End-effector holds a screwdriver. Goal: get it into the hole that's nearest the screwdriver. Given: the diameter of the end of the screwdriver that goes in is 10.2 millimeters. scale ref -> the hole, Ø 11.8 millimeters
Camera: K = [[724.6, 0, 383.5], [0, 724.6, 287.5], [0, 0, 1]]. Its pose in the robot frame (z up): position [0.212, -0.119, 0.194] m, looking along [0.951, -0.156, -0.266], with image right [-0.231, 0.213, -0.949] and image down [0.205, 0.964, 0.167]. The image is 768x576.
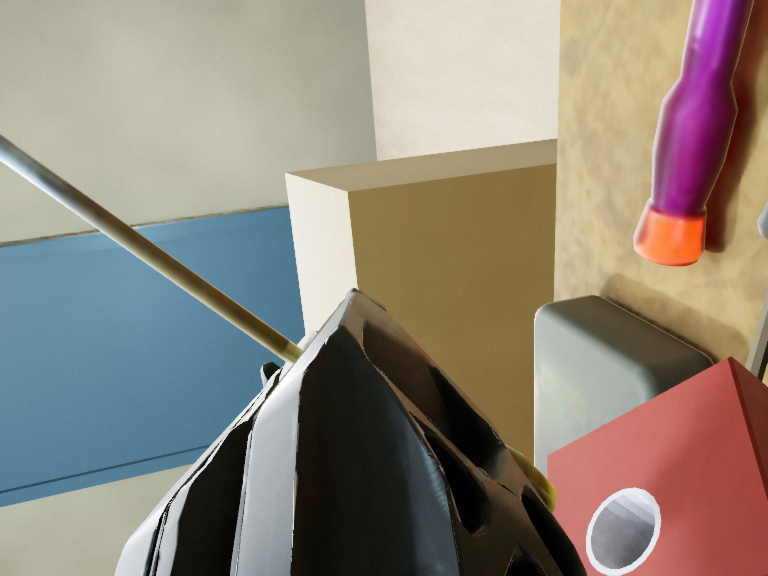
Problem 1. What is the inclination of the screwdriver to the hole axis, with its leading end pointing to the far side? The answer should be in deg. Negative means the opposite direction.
0
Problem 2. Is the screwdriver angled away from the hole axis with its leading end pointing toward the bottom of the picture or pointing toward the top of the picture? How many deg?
up, 1°
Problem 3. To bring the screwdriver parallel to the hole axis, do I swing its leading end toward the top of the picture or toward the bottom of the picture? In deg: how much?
down, 1°
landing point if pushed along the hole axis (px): [615, 559]
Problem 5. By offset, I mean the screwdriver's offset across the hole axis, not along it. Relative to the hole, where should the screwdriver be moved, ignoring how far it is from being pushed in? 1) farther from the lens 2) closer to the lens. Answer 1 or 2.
1
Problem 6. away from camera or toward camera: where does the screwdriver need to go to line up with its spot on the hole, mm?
away from camera, 2 mm
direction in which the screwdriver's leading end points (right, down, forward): [0.79, 0.54, 0.30]
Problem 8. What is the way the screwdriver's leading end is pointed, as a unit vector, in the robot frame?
[0.21, 0.65, -0.73]
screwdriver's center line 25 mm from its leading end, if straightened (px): [397, 416]
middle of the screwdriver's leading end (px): [535, 507]
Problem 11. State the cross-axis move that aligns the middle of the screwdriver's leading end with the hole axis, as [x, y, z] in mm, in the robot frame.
[1.0, -3.4, -2.8]
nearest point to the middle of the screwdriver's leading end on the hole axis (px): [544, 477]
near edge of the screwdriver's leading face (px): [551, 518]
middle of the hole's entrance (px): [621, 530]
